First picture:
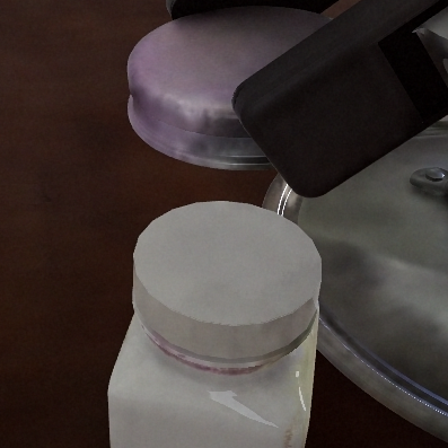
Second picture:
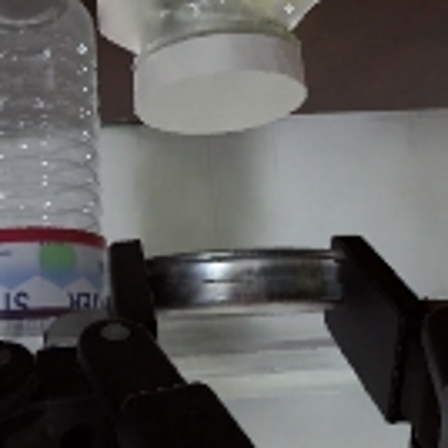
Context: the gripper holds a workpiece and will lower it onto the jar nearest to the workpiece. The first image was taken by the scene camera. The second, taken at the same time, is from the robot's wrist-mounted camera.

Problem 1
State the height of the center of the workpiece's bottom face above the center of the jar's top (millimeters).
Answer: 35.4 mm
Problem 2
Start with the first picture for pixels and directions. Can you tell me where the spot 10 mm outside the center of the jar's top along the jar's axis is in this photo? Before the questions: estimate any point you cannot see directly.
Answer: (230, 217)
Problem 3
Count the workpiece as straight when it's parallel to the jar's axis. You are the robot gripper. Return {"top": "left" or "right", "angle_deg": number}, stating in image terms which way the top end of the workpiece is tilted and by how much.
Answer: {"top": "left", "angle_deg": 6}
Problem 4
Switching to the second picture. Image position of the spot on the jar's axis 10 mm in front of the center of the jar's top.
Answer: (224, 147)
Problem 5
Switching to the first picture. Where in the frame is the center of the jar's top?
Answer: (227, 256)
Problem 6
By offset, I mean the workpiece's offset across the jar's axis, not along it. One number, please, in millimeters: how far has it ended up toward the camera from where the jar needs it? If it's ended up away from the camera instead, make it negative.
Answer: -0.9 mm
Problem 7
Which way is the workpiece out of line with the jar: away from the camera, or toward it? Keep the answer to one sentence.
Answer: It is out of line away from the camera.
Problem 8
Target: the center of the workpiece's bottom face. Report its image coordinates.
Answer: (249, 103)
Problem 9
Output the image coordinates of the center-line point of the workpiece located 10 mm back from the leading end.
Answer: (248, 53)
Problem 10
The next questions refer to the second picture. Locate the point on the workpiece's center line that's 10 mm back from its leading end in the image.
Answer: (239, 306)
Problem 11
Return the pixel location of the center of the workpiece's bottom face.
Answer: (237, 258)
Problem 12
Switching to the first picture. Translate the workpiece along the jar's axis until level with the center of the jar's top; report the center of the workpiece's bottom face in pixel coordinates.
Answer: (236, 254)
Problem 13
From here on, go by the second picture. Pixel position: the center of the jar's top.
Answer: (220, 105)
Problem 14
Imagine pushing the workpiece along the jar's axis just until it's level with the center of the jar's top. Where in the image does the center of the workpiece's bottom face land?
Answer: (220, 102)
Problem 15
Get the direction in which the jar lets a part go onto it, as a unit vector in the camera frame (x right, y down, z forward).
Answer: [-0.05, -0.95, 0.31]
